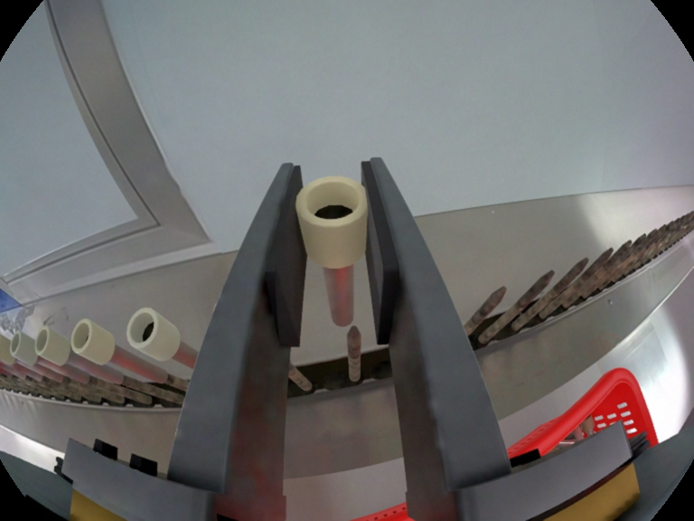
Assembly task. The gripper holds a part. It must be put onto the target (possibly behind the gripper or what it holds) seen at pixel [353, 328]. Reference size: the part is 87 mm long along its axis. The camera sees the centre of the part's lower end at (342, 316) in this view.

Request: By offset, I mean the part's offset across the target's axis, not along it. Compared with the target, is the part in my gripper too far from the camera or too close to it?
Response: It's too far from the camera.

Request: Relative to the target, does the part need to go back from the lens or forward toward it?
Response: Forward toward the lens, 5 mm.

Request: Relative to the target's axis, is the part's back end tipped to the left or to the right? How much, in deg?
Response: 0 deg

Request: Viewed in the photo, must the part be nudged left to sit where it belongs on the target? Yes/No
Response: No

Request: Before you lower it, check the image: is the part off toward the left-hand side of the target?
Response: Yes

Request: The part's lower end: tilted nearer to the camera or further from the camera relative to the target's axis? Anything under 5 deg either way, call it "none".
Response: none

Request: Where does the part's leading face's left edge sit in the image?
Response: (331, 317)

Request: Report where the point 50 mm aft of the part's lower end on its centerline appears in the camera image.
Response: (338, 267)

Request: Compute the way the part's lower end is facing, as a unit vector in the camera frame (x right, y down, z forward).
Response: [0.02, 0.56, 0.83]

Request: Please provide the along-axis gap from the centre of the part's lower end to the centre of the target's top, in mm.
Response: 6 mm

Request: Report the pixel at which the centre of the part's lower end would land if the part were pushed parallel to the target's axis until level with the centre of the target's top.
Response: (343, 320)

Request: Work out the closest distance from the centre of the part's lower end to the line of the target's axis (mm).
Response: 8 mm
